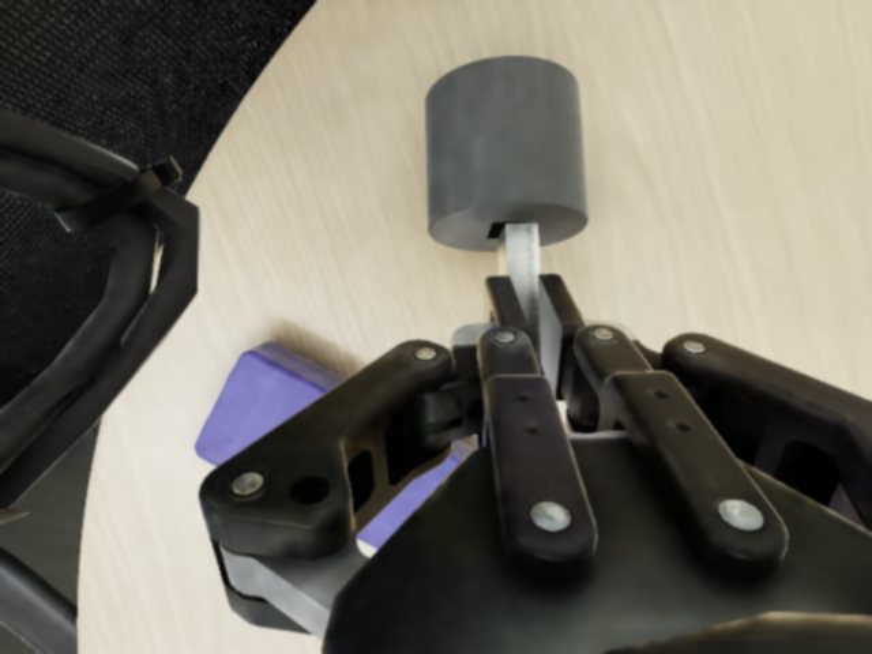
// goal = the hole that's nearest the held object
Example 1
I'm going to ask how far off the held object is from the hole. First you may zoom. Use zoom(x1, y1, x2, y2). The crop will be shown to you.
zoom(440, 140, 610, 310)
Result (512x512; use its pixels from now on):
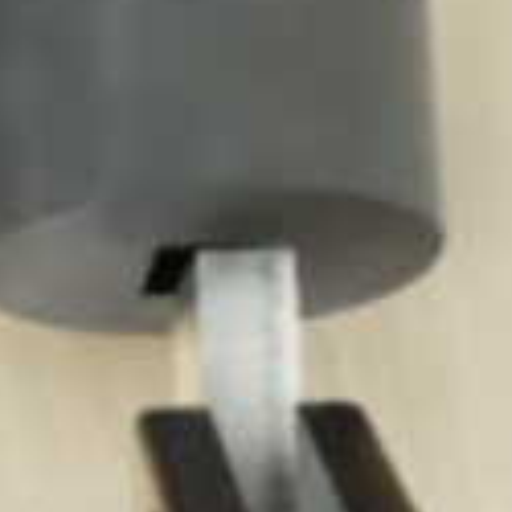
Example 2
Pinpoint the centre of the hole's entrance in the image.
(201, 271)
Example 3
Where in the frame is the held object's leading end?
(230, 270)
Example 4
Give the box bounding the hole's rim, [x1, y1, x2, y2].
[139, 243, 270, 296]
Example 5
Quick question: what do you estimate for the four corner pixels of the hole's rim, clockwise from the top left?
(158, 245), (270, 243), (240, 294), (139, 296)
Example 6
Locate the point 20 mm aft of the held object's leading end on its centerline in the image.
(239, 458)
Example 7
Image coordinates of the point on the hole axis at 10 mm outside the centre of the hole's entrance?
(206, 359)
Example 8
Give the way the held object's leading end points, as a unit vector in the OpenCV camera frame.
[-0.02, -0.99, 0.15]
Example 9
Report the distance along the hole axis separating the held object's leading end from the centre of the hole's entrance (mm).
2.7 mm
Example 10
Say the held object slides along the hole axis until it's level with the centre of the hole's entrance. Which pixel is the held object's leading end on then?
(228, 245)
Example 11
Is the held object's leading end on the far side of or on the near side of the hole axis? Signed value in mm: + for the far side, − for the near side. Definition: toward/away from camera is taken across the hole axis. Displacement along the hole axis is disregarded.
-7.9
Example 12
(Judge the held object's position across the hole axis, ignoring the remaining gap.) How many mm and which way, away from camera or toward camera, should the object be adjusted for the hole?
7.9 mm away from the camera.
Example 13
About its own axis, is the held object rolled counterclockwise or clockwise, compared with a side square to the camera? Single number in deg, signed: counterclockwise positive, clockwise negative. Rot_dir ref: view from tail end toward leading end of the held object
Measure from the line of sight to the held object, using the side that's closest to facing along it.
-12
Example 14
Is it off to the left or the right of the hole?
right
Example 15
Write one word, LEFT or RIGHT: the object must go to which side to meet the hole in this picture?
LEFT
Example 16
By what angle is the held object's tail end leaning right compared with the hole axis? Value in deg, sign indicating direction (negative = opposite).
0
